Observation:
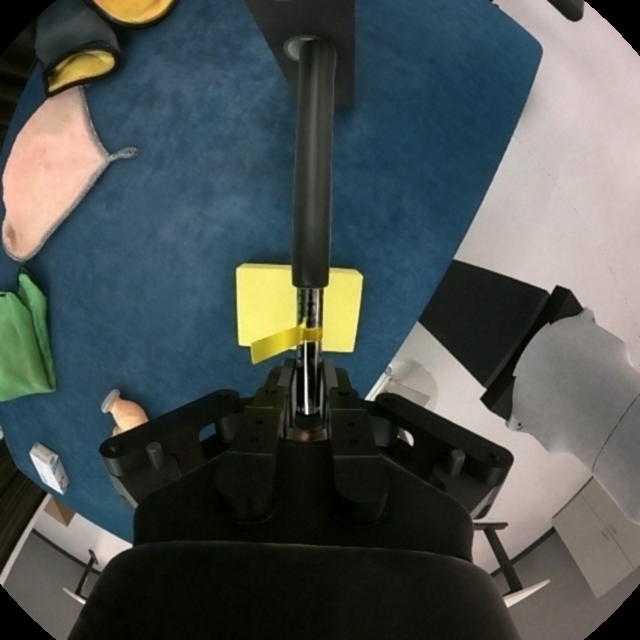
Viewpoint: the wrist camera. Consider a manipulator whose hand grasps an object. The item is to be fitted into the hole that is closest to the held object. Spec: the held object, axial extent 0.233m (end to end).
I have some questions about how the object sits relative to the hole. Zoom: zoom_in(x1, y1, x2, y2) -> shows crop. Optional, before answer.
zoom_in(220, 0, 460, 240)
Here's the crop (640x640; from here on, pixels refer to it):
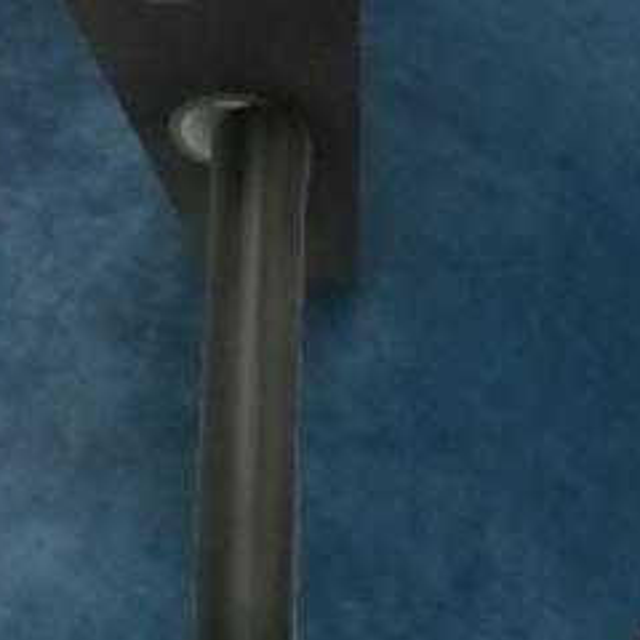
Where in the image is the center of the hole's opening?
(230, 132)
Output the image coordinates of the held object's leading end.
(261, 134)
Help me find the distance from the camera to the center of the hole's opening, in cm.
18.4 cm
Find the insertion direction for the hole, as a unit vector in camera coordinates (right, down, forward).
[0.01, -0.95, -0.32]
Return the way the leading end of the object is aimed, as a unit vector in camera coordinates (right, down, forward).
[0.03, -0.97, -0.23]
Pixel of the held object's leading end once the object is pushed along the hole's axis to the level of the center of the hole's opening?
(261, 115)
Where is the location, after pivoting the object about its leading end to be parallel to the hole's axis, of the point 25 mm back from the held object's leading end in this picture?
(260, 231)
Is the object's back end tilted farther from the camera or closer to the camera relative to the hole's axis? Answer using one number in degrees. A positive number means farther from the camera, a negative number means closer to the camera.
-6
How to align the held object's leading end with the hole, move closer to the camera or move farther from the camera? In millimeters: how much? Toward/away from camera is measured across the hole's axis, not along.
6.9 mm farther
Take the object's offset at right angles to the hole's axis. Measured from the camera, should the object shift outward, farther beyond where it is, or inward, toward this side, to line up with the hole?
Outward
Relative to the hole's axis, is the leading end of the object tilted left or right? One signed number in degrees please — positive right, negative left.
1
